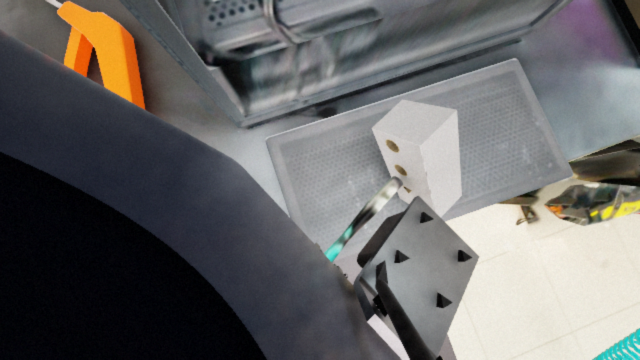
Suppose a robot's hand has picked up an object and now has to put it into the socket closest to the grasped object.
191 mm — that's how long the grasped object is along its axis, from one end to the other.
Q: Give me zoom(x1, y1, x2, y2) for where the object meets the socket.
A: zoom(340, 120, 440, 220)
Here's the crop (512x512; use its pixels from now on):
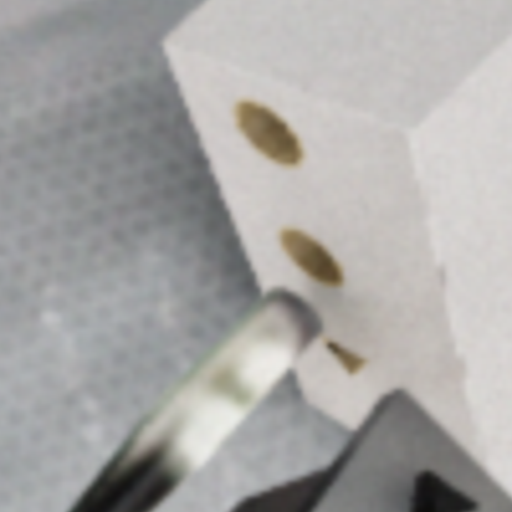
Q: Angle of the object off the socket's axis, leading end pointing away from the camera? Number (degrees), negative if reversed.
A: 8
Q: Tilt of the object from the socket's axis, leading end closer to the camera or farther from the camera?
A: Farther
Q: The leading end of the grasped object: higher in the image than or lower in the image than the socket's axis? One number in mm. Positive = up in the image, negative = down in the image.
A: -4
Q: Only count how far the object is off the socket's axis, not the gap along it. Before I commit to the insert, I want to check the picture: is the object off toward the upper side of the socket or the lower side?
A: It's off toward the lower side in the picture.
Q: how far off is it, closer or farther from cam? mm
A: farther, 3 mm
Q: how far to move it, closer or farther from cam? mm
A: closer, 3 mm
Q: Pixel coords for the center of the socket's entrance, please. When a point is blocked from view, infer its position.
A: [310, 257]
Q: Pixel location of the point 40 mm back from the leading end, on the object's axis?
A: [131, 477]
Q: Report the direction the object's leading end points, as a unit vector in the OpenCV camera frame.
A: [0.72, -0.64, 0.24]
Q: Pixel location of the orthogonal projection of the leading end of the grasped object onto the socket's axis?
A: [279, 288]
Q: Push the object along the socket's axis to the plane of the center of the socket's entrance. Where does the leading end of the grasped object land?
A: [326, 281]
